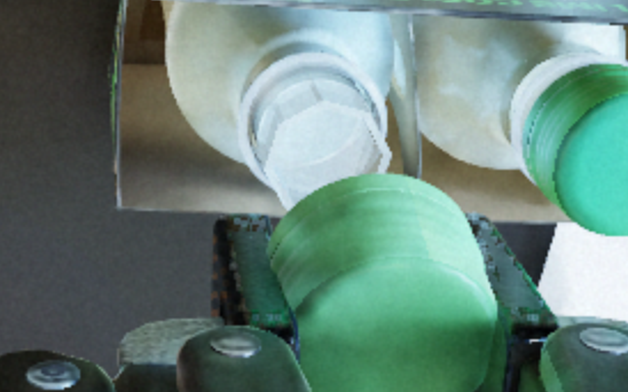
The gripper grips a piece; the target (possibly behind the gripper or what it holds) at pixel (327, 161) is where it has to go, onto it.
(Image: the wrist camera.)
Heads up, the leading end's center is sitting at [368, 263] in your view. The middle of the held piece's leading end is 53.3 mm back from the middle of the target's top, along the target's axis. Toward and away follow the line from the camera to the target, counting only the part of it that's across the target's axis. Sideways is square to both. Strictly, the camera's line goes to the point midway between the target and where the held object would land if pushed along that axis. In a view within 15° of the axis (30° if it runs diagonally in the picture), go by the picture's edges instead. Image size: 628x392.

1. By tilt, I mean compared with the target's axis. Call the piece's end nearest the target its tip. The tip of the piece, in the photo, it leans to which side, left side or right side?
right

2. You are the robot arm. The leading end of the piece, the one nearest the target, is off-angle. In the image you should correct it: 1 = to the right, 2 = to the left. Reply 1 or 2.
2
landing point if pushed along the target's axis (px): [311, 133]
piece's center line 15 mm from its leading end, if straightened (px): [391, 315]

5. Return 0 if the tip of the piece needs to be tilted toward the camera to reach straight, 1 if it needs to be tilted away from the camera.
1

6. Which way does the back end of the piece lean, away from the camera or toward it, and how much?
Away from the camera, 10 degrees.
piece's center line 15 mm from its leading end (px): [388, 338]

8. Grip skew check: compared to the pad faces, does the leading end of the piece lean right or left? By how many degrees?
0°
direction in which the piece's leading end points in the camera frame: [-0.04, -0.58, 0.82]

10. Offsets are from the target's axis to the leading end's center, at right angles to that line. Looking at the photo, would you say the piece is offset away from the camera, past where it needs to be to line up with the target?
No

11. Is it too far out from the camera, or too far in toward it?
Too far in toward the camera, 6 mm.
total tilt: 12°
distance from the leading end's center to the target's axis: 6 mm
